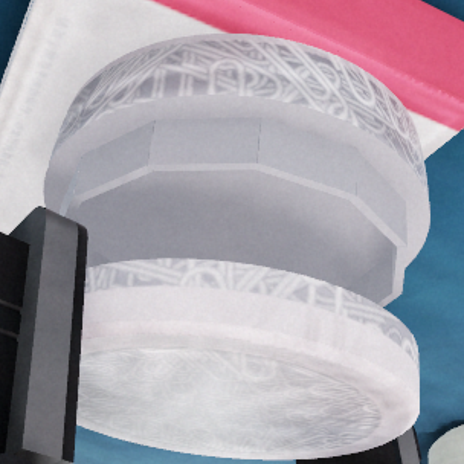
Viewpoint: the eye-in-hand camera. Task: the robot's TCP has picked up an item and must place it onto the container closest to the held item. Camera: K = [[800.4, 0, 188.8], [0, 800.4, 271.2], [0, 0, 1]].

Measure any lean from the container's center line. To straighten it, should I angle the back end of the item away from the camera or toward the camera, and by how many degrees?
Toward the camera, 3 degrees

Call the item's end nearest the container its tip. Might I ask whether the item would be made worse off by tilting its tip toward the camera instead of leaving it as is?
Yes

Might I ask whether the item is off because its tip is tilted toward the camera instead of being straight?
Yes

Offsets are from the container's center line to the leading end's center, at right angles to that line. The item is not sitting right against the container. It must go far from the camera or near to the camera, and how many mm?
Near to the camera, by 8.1 mm.

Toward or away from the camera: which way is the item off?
Away from the camera

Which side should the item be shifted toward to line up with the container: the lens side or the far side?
the lens side
